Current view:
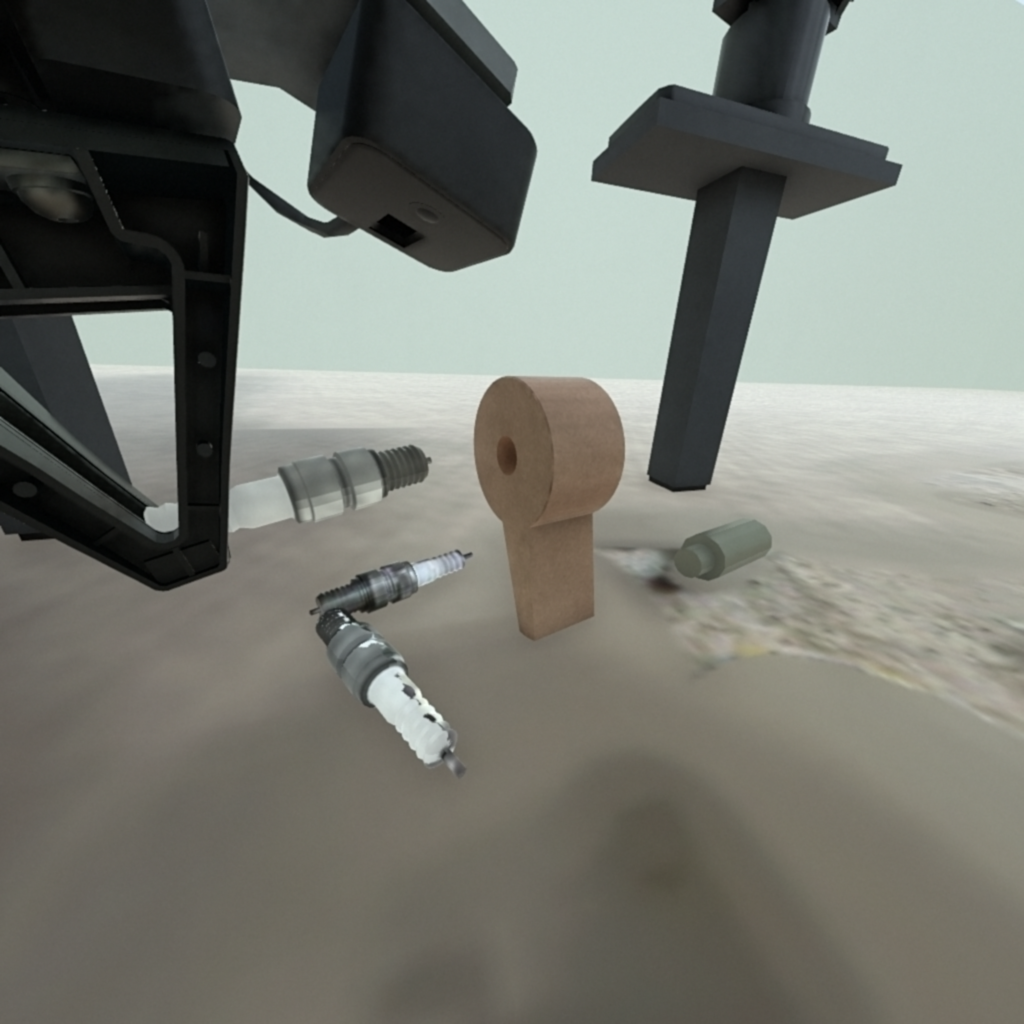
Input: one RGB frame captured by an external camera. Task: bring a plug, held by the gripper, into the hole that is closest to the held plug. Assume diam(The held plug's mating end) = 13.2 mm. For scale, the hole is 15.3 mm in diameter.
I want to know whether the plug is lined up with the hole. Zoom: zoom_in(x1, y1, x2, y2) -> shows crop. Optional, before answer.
zoom_in(310, 350, 620, 660)
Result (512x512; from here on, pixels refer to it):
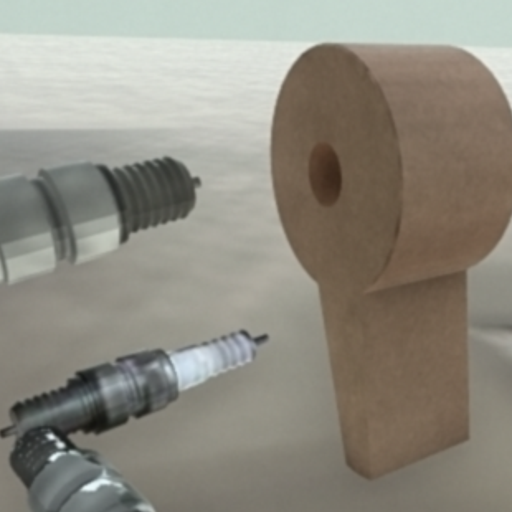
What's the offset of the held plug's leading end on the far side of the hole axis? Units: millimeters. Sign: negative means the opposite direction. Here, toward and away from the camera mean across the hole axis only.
0.6
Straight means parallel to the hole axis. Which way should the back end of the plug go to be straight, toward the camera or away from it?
Away from the camera, by 6°.
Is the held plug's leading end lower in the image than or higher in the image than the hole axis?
higher
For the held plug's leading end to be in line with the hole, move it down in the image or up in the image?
down
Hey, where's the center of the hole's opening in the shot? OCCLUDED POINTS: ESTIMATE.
(324, 174)
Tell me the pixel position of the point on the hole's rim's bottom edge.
(327, 207)
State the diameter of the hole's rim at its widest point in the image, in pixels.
66
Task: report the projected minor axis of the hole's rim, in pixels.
33
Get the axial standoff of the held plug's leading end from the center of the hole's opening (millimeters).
30.0
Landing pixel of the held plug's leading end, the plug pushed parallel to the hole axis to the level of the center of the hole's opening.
(322, 168)
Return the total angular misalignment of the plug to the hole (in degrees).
10
